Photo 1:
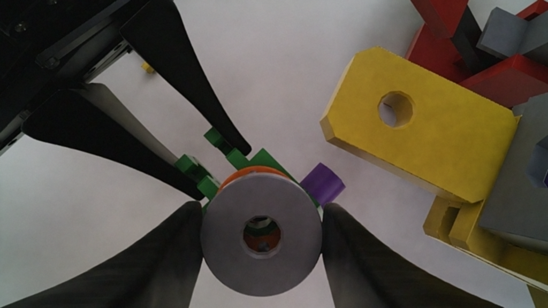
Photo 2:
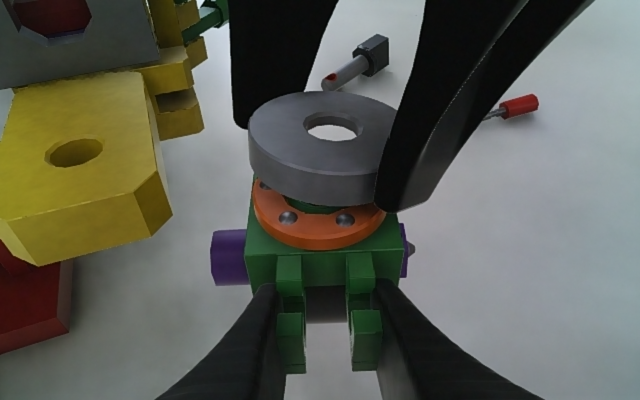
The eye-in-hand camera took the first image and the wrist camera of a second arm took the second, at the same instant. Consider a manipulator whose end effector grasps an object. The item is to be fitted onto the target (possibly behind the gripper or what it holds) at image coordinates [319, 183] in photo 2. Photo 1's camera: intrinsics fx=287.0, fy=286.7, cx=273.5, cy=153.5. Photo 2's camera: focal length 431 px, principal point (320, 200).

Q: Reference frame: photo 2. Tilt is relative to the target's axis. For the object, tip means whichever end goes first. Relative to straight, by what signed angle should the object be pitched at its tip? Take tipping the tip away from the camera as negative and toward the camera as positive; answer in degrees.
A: -6°
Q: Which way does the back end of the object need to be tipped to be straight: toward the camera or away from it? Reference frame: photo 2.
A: The back end needs to be tipped toward the camera.
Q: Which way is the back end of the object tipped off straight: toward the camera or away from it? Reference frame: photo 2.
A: The back end is tipped away from the camera.
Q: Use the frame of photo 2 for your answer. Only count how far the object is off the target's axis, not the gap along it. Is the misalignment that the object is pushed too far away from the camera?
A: Yes
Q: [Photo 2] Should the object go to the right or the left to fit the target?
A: It should go to the left.
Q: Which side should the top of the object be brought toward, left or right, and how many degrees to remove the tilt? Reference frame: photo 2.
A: Left, 6°
